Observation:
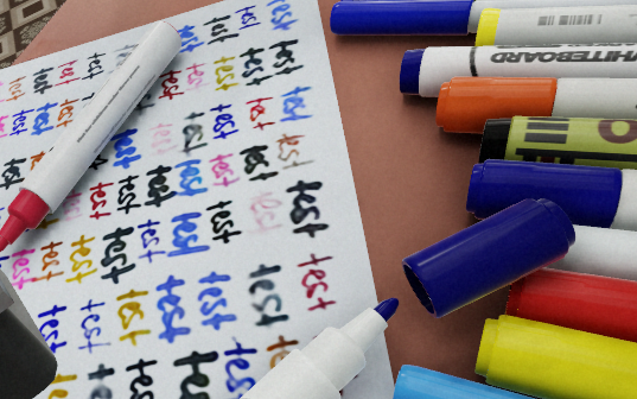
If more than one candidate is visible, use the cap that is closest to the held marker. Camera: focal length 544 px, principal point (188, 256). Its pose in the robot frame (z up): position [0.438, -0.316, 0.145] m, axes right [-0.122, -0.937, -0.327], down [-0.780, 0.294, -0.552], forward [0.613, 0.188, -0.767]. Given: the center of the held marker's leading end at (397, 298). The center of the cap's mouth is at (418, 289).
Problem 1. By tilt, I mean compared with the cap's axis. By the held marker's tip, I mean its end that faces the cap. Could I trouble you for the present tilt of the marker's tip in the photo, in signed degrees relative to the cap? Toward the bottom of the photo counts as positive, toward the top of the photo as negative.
-16°
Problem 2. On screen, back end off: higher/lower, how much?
Lower, 16°
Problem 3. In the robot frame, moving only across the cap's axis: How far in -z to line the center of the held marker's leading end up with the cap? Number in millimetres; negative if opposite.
0.0
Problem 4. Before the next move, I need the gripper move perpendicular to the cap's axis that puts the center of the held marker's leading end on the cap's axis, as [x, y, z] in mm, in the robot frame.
[-0.1, 0.0, 0.0]
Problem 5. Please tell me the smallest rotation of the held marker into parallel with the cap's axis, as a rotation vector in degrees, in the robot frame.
[0, -2, -18]
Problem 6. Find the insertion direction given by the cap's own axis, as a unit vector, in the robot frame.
[0.16, -0.98, 0.09]
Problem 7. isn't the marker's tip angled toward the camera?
no
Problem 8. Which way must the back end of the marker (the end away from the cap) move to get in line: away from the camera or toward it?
Away from the camera
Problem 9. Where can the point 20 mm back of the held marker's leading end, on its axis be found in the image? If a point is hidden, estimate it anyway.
(338, 353)
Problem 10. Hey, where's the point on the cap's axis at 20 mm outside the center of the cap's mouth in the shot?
(343, 325)
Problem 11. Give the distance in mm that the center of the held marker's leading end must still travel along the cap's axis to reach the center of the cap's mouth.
5.3 mm
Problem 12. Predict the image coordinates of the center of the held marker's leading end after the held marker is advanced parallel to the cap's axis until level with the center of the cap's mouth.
(418, 288)
